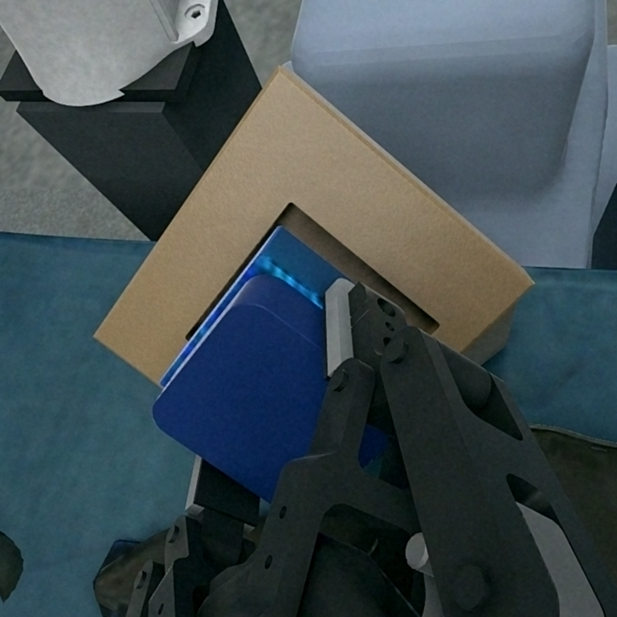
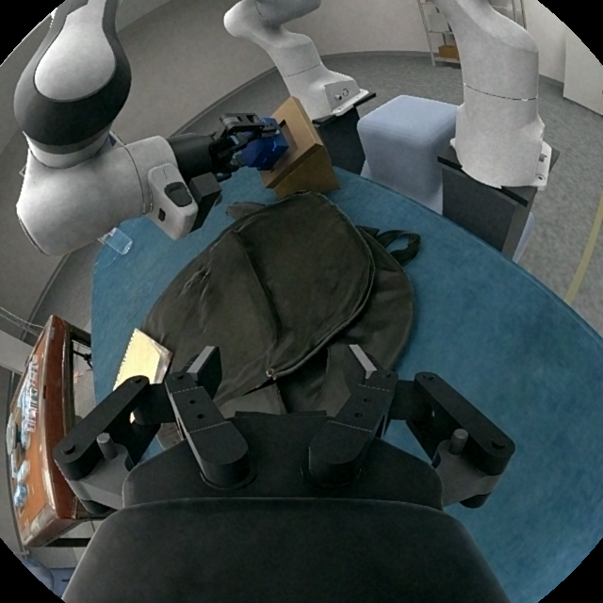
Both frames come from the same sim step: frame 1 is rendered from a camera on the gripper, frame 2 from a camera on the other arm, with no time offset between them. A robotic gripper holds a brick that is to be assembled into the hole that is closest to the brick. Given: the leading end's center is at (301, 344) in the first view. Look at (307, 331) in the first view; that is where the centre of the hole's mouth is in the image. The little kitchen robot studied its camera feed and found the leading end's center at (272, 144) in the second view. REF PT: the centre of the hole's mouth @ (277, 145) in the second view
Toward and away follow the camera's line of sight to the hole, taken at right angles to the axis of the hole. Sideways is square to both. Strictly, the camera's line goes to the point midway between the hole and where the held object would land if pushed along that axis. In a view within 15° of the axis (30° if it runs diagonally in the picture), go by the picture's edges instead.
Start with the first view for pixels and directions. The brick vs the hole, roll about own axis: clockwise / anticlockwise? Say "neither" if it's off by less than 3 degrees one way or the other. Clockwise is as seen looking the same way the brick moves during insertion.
neither
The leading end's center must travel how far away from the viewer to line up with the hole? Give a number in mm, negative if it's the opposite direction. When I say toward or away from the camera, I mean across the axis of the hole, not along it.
0
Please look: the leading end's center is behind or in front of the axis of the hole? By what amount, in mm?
0 mm
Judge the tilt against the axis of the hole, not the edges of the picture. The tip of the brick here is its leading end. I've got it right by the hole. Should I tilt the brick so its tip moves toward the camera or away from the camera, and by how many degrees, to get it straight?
Tip away from the camera, 9.0°
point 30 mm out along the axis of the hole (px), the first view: (292, 368)
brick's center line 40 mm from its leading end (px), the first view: (273, 418)
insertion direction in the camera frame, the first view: [0.15, -0.35, 0.92]
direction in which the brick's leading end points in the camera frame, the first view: [0.20, -0.48, 0.85]
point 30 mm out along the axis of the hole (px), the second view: (263, 142)
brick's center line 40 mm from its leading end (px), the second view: (250, 143)
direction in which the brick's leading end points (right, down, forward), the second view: [0.74, -0.30, 0.60]
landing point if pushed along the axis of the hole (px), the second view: (277, 145)
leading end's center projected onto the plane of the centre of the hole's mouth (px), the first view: (306, 331)
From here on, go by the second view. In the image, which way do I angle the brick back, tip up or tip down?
Tip down
